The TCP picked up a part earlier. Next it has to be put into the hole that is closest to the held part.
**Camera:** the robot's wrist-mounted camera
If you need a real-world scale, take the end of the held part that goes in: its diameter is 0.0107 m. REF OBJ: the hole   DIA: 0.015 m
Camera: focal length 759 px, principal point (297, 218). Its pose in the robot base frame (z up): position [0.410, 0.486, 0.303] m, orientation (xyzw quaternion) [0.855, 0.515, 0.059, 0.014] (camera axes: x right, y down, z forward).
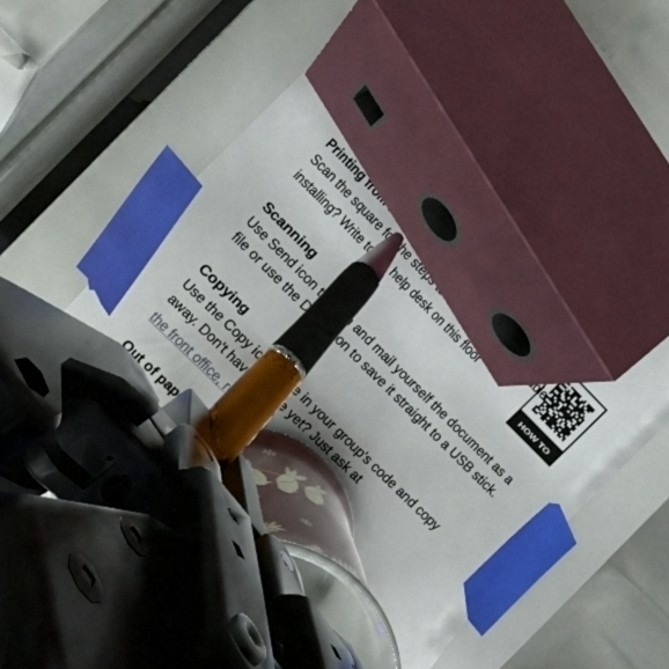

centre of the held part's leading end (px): (399, 236)
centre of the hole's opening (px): (438, 219)
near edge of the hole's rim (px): (450, 212)
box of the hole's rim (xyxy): [421, 197, 456, 241]
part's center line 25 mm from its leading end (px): (351, 289)
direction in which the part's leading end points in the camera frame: [0.60, -0.57, 0.57]
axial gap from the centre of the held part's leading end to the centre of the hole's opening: 14.5 mm
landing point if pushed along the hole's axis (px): (435, 213)

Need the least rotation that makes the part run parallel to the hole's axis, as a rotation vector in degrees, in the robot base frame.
[15, -3, -9]

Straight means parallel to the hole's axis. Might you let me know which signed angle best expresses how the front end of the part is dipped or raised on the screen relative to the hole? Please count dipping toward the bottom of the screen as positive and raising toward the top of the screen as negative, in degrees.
-12.3°

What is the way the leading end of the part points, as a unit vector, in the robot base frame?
[-0.16, 0.81, -0.56]

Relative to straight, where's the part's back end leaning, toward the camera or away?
It's leaning toward the camera.

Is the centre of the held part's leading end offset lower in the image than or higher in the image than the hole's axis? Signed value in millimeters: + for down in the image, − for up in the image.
-2.0

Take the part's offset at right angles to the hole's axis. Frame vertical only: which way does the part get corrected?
Toward the bottom
